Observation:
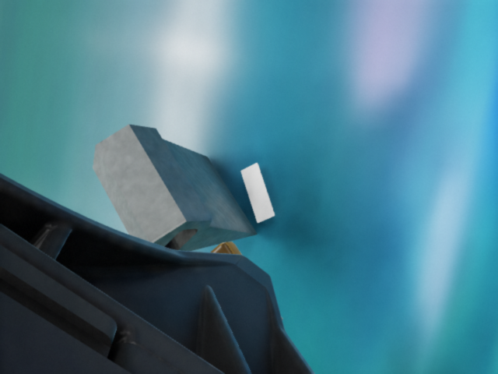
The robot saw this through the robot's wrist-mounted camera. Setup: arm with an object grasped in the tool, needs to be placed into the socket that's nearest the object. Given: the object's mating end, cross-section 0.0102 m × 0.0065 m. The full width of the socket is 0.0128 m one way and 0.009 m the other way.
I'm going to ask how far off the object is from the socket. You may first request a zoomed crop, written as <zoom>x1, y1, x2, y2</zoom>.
<zoom>120, 140, 260, 280</zoom>
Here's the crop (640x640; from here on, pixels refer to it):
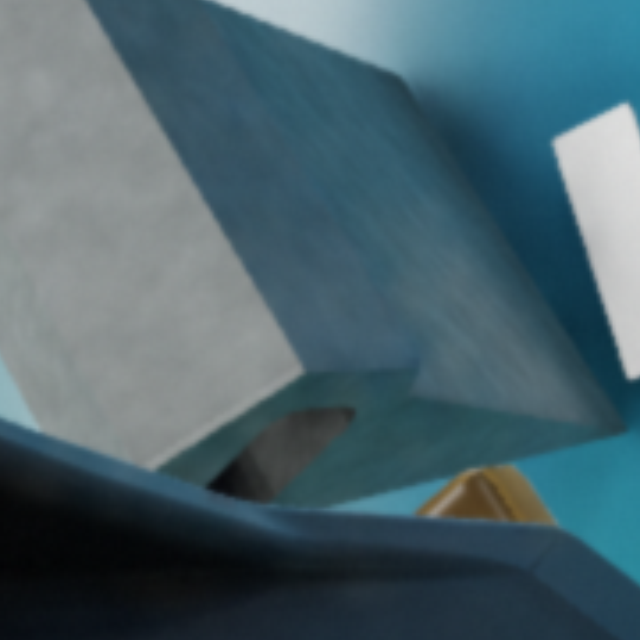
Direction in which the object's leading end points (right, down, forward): [-0.55, -0.78, 0.30]
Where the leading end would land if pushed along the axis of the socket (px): (373, 386)
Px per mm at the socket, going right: 15.1
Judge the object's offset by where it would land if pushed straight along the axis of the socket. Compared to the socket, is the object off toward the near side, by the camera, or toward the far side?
Toward the near side, 2.7 mm.
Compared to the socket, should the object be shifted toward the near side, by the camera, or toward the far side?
Toward the far side, 2.7 mm.
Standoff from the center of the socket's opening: 9.3 mm
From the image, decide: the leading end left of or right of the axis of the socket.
Right
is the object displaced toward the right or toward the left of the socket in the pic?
toward the right
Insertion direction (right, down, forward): [-0.52, -0.77, 0.37]
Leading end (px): (442, 500)
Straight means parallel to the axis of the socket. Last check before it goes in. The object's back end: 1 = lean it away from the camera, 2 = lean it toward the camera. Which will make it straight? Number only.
2
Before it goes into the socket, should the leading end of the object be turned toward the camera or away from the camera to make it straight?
away
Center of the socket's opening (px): (269, 465)
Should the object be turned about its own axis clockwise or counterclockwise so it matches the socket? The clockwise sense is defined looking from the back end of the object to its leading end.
Counterclockwise
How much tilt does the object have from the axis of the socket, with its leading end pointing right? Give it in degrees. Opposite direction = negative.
-2
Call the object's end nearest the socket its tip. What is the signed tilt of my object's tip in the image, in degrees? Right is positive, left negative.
-2°
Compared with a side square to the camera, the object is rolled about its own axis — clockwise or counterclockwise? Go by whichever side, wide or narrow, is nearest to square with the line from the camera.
Counterclockwise
